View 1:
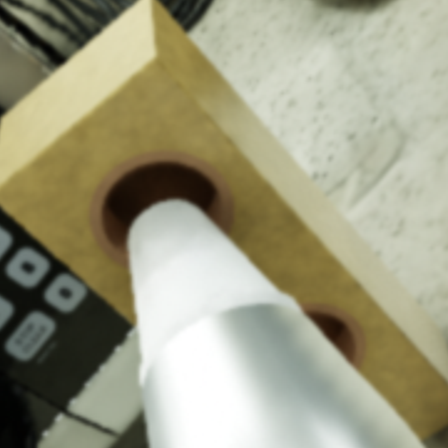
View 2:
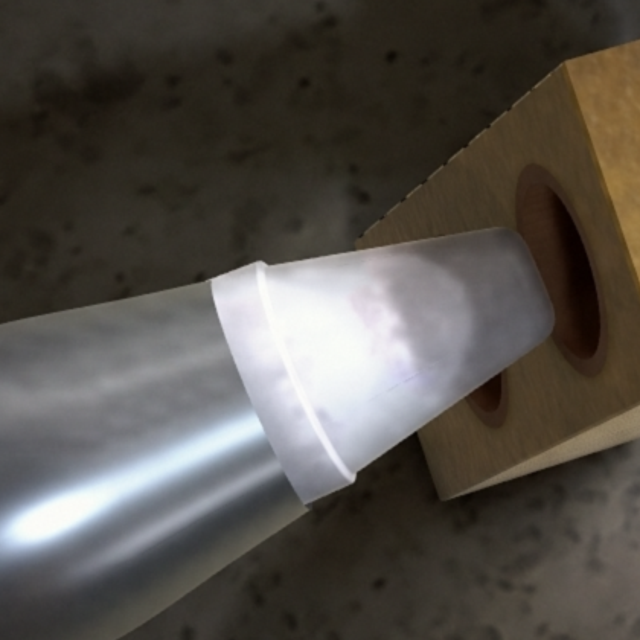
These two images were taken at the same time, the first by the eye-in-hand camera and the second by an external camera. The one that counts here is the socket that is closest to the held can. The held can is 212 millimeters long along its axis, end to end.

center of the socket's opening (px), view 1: (162, 215)
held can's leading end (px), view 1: (163, 223)
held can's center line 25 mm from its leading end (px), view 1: (199, 302)
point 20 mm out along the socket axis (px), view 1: (166, 263)
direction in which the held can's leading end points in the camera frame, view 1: [-0.35, -0.75, 0.56]
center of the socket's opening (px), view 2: (560, 270)
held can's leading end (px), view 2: (540, 276)
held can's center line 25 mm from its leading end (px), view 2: (386, 339)
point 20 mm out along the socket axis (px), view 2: (438, 308)
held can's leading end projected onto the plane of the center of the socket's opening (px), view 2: (559, 270)
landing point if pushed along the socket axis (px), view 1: (162, 216)
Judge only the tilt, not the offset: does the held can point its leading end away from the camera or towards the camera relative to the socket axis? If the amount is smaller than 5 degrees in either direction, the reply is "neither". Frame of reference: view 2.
towards
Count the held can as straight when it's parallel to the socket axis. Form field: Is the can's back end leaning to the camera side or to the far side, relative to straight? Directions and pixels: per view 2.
The back end leans 19° to the far side.
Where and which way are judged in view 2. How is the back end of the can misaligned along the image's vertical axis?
Tilted down
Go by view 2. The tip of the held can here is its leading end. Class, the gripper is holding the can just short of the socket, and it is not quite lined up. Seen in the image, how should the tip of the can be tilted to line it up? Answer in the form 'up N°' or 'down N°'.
down 5°
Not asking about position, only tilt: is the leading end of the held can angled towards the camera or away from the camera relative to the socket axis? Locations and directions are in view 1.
towards
